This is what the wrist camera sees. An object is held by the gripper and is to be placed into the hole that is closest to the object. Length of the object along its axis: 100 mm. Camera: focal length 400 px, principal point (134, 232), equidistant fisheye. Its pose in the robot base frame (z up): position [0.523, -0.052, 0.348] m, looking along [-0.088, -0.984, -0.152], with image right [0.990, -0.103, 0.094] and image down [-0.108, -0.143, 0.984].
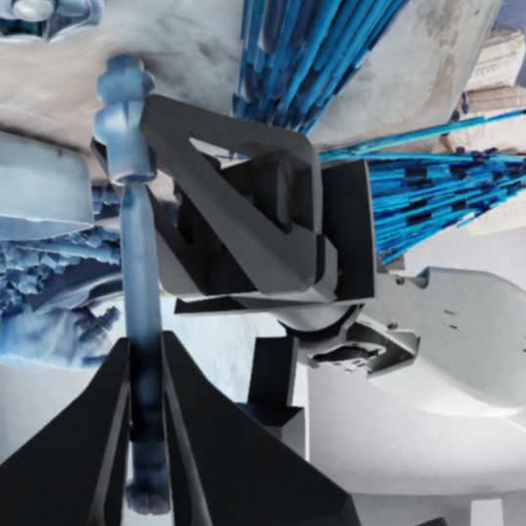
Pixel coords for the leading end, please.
(134, 185)
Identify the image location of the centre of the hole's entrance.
(133, 179)
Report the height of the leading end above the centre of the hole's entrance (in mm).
2.2 mm
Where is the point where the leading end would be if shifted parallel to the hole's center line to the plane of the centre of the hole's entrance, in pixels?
(133, 179)
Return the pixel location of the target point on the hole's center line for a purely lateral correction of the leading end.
(134, 186)
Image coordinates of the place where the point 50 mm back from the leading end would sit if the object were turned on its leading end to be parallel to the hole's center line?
(149, 348)
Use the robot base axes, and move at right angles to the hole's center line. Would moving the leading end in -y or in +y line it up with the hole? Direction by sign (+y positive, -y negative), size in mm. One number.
-0.5
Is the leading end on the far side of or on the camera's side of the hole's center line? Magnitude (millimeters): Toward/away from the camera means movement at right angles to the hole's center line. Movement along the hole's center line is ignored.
camera's side, 0.5 mm
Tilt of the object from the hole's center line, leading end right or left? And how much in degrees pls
right, 1°
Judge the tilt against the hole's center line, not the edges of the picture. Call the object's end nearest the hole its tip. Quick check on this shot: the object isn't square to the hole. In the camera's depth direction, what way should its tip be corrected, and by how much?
Toward the camera, 4°
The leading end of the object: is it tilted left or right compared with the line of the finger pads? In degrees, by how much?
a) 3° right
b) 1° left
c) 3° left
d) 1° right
c
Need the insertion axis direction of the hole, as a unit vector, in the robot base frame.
[0.00, 0.00, -1.00]
